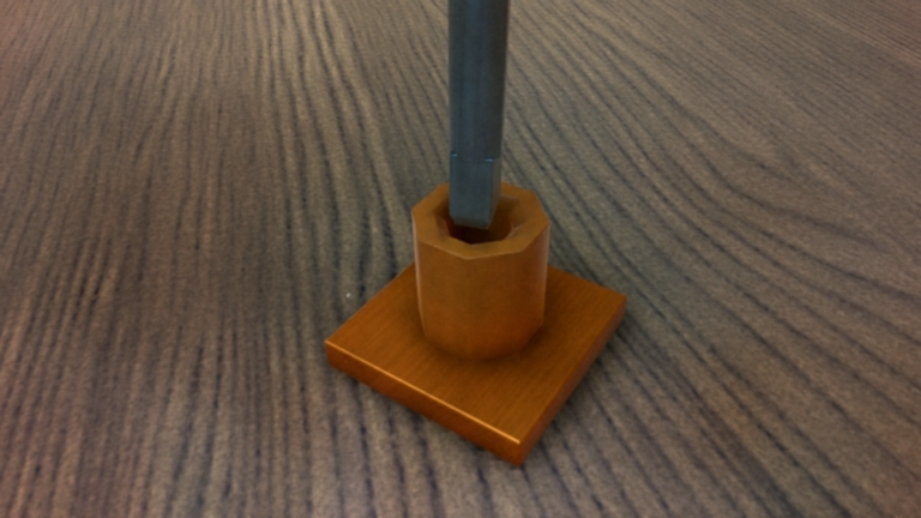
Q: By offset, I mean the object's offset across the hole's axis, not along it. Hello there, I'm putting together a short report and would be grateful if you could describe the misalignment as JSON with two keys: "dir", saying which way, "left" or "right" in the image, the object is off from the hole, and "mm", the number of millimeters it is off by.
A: {"dir": "left", "mm": 0.9}
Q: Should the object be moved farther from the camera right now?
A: Yes
